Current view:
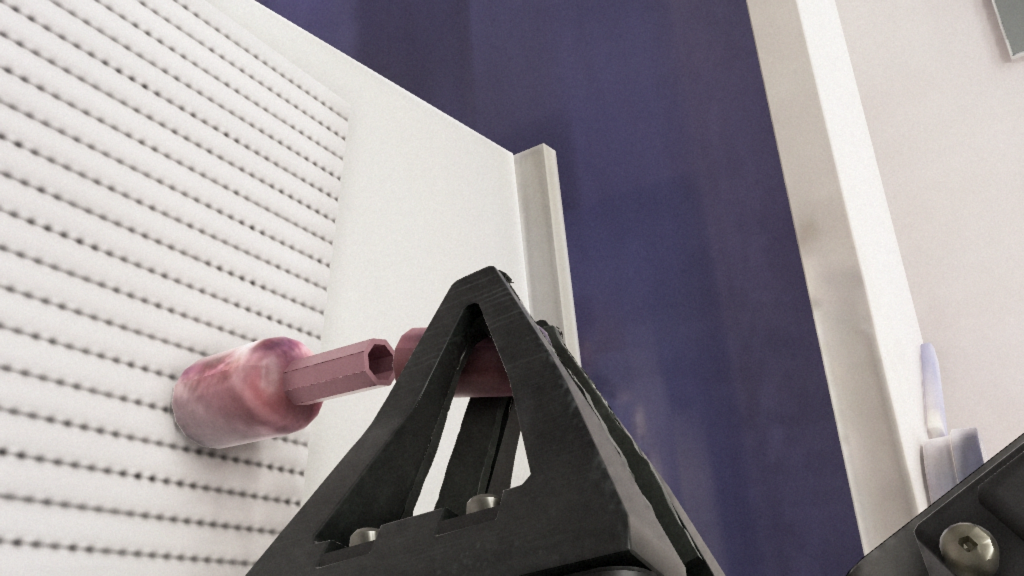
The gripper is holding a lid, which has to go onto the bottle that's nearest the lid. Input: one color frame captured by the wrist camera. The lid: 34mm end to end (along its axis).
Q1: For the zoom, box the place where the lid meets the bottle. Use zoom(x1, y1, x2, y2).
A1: zoom(290, 210, 550, 470)
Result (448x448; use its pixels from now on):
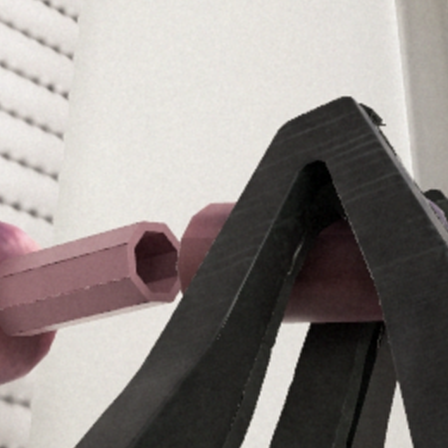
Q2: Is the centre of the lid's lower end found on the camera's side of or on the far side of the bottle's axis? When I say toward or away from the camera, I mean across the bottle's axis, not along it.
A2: camera's side
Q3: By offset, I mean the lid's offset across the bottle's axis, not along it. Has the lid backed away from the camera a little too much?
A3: No
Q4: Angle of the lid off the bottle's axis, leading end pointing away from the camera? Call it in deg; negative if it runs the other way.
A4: +1.4
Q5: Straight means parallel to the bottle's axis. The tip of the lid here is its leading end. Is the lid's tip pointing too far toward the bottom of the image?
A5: No
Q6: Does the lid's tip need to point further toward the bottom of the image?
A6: Yes
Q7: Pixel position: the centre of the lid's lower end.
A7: [214, 263]
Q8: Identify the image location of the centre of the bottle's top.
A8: [157, 261]
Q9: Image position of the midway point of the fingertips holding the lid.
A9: [366, 172]
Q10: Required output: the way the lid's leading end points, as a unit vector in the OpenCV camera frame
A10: [-0.84, 0.07, 0.54]
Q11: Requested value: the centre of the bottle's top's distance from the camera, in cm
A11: 18.4 cm
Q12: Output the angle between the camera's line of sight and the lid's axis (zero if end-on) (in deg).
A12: 49.2
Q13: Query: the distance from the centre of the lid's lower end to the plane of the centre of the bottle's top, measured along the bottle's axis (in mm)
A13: 13.5
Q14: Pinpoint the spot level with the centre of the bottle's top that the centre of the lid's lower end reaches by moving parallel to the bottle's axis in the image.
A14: [141, 281]
